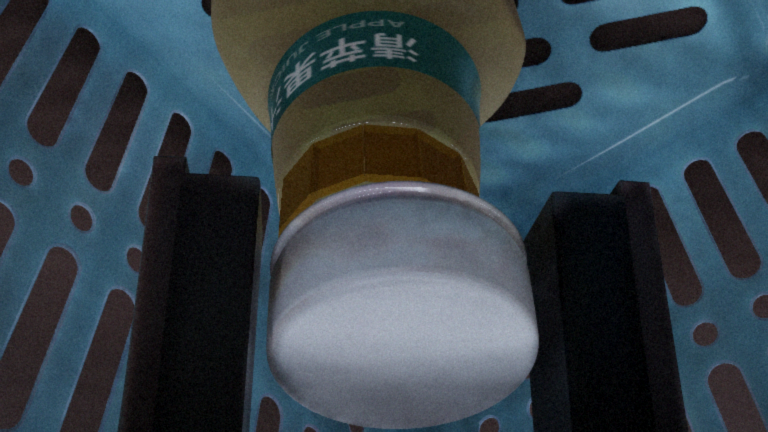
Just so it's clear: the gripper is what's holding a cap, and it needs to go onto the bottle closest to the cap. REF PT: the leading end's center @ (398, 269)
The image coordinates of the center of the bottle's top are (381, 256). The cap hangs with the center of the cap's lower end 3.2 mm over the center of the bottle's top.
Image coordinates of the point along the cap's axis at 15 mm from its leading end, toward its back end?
(402, 351)
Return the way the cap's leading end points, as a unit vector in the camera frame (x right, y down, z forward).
[-0.03, -0.72, 0.69]
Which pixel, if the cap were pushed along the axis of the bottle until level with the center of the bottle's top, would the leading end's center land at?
(397, 255)
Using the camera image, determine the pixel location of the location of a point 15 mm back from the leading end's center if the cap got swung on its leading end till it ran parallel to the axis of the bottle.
(403, 344)
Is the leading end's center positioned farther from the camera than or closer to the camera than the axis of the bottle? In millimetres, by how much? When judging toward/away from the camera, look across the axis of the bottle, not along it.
0.0 mm
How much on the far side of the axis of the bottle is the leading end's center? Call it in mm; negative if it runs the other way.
0.0
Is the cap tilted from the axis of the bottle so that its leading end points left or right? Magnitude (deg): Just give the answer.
right, 1°
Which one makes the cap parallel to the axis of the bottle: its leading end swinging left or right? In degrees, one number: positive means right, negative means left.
-1
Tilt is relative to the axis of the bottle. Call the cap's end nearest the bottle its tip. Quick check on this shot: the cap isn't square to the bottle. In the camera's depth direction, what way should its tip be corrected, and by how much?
Away from the camera, 6°
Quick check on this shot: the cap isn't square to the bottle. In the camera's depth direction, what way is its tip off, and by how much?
Toward the camera, 6°
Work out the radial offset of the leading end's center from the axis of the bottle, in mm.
2.6 mm
